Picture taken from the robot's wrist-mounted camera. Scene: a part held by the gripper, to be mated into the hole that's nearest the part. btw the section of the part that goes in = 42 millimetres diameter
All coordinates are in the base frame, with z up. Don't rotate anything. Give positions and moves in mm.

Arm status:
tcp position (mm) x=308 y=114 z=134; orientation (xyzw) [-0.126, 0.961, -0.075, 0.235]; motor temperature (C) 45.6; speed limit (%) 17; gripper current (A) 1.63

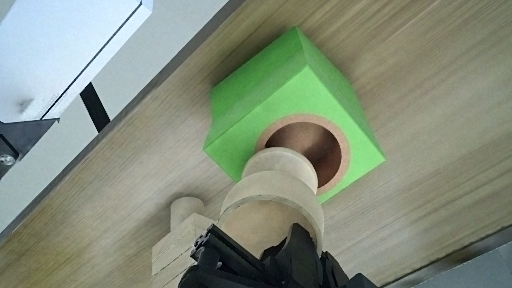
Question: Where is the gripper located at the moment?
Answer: x=308 y=114 z=134

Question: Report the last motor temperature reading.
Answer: 45.6 C
